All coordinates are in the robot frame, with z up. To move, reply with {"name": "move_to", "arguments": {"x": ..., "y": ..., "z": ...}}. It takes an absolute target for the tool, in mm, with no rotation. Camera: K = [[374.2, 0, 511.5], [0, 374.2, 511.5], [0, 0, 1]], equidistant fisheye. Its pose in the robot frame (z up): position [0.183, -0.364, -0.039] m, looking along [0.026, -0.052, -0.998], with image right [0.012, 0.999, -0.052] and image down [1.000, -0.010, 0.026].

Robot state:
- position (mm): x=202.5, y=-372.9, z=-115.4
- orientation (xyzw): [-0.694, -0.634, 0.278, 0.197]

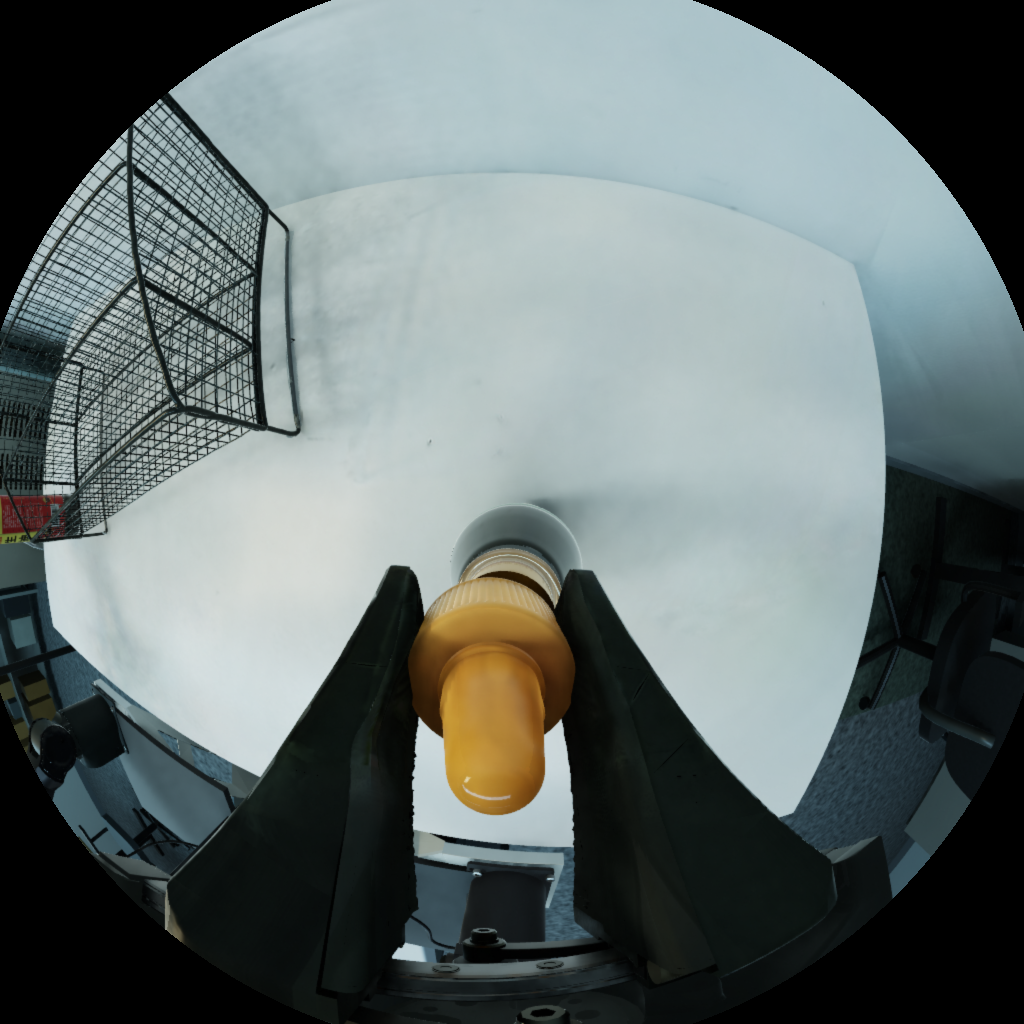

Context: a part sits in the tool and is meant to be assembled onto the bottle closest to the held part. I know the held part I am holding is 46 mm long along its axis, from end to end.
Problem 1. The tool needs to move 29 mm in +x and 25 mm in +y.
{"name": "move_to", "arguments": {"x": 231.5, "y": -347.9, "z": -115.4}}
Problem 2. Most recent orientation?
[-0.694, -0.634, 0.278, 0.197]
